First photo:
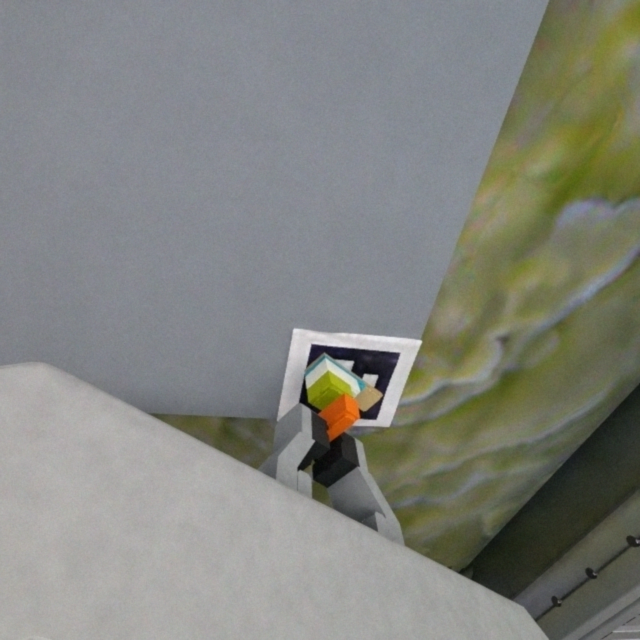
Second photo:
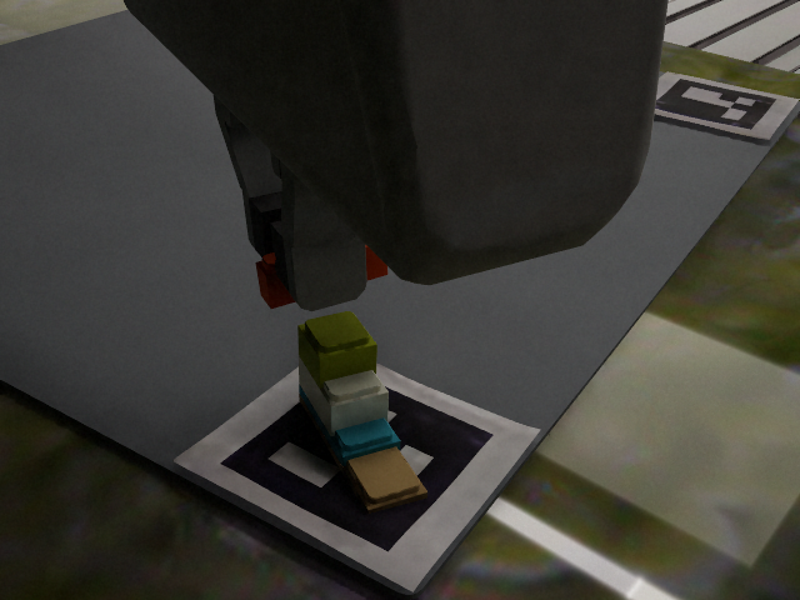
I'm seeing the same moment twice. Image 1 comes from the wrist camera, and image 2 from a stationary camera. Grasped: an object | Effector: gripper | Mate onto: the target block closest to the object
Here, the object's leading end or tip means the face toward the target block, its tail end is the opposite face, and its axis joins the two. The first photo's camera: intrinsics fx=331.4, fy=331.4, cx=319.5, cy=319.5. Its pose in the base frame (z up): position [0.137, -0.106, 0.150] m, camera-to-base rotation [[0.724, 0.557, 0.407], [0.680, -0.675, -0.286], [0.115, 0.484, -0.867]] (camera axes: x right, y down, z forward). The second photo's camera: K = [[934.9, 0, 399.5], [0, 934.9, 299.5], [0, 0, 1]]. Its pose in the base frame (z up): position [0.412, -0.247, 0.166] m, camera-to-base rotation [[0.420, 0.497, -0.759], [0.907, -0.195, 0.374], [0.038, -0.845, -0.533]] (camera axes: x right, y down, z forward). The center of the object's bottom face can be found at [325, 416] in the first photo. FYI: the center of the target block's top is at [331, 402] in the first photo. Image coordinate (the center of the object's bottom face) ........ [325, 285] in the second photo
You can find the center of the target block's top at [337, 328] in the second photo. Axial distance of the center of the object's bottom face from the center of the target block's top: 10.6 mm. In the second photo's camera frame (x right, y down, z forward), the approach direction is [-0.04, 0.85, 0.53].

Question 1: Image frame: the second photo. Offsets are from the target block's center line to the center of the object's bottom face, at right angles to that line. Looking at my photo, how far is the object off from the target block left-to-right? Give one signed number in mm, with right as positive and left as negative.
-3.0 mm
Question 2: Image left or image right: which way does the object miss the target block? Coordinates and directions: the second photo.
Image left
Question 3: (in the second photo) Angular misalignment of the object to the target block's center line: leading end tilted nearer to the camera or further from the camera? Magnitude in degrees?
1° nearer
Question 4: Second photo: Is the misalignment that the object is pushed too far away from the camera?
Yes
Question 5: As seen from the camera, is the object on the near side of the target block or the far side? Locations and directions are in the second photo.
far
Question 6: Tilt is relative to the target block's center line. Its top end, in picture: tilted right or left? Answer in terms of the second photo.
left
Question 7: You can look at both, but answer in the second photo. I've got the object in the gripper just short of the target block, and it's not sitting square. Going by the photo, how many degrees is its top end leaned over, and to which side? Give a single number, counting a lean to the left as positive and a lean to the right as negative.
6°
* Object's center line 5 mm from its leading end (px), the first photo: [326, 425]
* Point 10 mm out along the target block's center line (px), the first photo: [335, 418]
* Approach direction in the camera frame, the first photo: [-0.12, -0.48, 0.87]
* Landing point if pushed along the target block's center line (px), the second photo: [325, 320]
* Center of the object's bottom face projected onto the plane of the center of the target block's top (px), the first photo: [323, 400]
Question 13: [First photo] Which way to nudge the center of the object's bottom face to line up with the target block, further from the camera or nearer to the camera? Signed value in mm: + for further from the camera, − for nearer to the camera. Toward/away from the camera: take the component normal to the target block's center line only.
2.7
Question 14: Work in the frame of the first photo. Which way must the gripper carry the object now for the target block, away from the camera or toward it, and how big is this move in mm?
Away from the camera, 2.7 mm.
